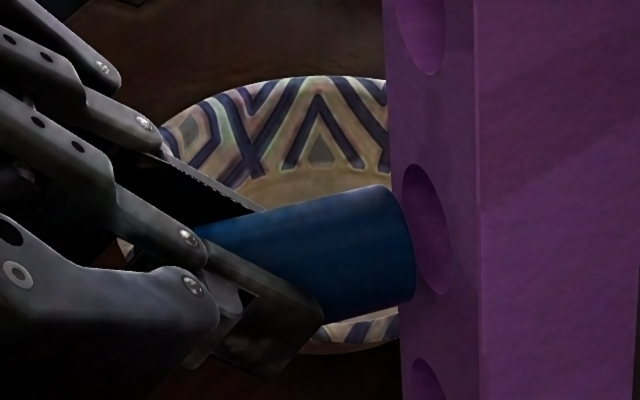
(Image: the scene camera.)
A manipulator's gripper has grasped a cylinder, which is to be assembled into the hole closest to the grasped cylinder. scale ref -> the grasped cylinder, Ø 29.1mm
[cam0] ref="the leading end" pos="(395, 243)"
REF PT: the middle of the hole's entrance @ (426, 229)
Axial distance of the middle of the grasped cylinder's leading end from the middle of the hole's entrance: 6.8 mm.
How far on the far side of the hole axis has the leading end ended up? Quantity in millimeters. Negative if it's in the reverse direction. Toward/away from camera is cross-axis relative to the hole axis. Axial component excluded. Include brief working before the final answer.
Leading end at (395, 243), hole at (426, 229)
Gap along the axis ≈ 6.8 mm
Pushed straight in, it lands at (422, 236)
Its miss has a component of 5.7 px away from the camera
Scale that way ≈ 1.29 px/mm
Offset = 5.7 / 1.29 = 4.4 mm
Answer: +4.4

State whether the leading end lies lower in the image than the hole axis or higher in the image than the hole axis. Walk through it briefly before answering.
Leading end at (395, 243), hole at (426, 229)
Gap along the axis ≈ 6.8 mm
Pushed straight in, it lands at (422, 236)
Its miss has a component of 6.4 px down in the image
Scale that way ≈ 4.24 px/mm
Offset = 6.4 / 4.24 = 1.5 mm
Answer: Lower

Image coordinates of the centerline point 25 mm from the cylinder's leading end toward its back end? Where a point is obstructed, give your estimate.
(295, 267)

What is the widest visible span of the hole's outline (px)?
134 px

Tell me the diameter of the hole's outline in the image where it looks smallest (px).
41 px

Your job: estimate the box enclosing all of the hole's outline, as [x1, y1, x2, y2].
[402, 163, 452, 294]

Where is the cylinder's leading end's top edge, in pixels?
(380, 183)

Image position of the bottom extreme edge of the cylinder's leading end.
(410, 302)

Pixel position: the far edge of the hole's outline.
(407, 233)

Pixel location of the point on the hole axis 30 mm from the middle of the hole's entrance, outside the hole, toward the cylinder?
(304, 257)

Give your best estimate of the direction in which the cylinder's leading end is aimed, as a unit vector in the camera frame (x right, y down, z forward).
[0.95, -0.22, 0.23]

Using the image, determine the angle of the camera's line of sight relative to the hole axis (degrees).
72 deg

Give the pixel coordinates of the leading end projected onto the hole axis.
(399, 235)

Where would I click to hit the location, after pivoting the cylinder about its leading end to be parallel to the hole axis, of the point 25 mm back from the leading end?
(294, 266)
